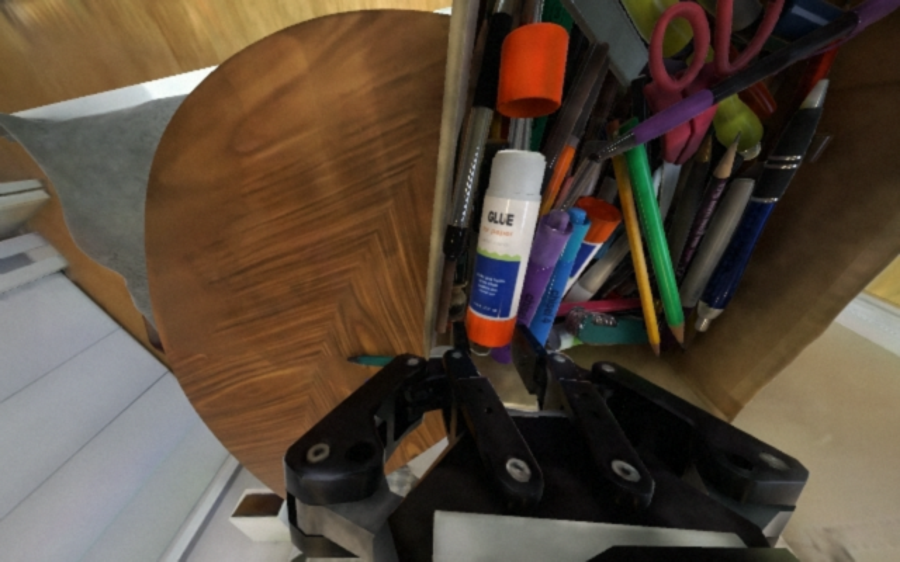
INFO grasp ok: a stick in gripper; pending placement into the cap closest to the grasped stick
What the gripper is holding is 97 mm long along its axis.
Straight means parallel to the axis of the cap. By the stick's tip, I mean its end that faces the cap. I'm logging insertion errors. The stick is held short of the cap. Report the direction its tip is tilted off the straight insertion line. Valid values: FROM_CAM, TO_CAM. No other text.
TO_CAM

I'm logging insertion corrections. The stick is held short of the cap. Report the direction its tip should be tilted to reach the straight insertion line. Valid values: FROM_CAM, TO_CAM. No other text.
FROM_CAM

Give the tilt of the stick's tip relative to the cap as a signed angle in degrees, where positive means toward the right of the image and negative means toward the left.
+5°

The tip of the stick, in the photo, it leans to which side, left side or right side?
right

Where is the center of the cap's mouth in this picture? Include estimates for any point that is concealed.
[527, 108]

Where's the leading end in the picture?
[520, 153]

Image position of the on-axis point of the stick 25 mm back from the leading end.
[511, 208]

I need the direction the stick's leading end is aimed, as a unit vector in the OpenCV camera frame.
[0.10, -0.94, -0.32]

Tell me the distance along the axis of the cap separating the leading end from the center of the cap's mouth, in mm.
19.0 mm

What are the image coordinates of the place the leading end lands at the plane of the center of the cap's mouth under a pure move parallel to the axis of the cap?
[524, 106]
